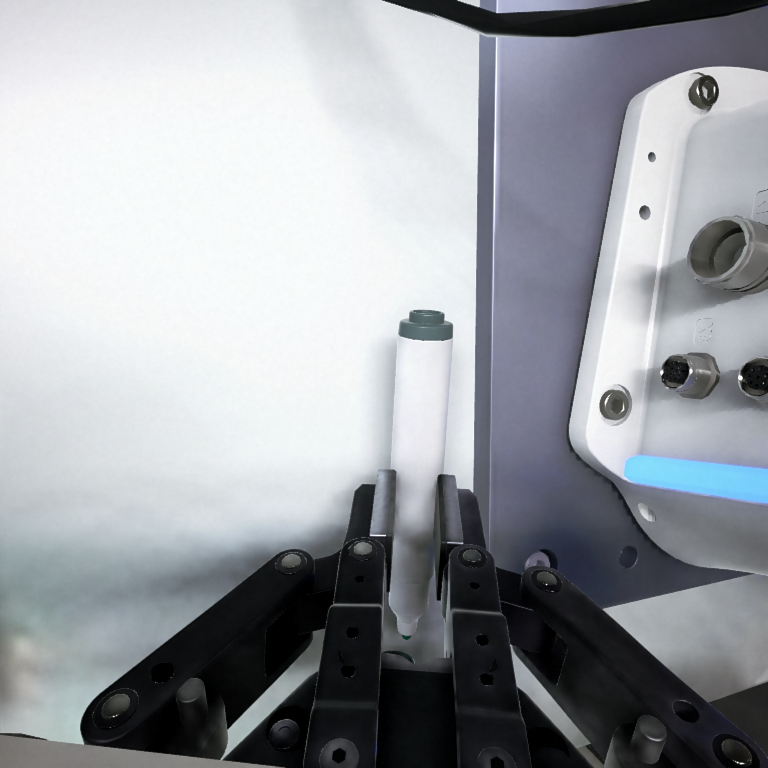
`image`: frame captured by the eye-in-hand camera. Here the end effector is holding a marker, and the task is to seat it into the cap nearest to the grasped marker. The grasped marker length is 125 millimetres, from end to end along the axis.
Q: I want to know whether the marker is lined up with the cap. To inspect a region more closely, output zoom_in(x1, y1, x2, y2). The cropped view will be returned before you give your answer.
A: zoom_in(350, 560, 490, 700)
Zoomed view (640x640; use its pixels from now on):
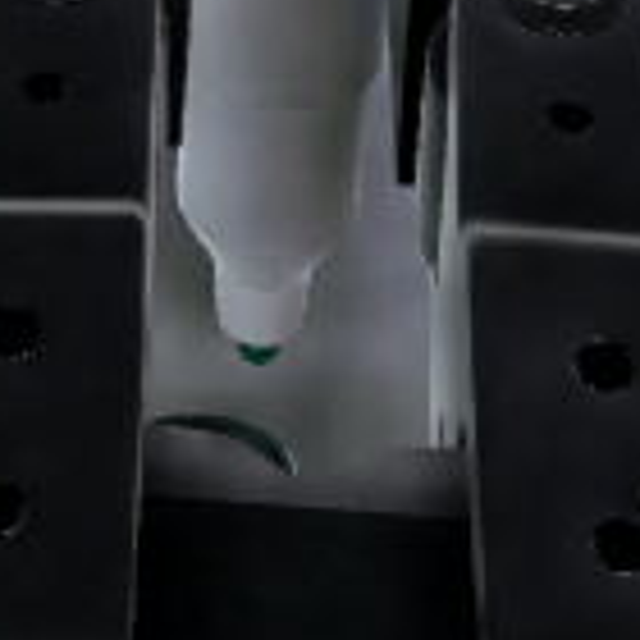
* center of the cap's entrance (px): (196, 470)
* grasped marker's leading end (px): (257, 358)
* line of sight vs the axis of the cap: 58 deg
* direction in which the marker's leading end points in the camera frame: [-0.04, 0.96, 0.27]
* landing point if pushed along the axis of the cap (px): (259, 471)
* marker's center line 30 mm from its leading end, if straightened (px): (250, 12)
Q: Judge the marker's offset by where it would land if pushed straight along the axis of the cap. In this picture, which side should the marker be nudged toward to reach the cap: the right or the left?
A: It should be nudged toward the left.
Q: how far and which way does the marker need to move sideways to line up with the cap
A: 5.3 mm left
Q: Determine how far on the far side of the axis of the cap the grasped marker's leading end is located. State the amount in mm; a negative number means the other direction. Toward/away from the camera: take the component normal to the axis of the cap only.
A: -0.2
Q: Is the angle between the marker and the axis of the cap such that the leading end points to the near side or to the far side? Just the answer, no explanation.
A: far side
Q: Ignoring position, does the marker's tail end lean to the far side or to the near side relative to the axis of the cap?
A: near side
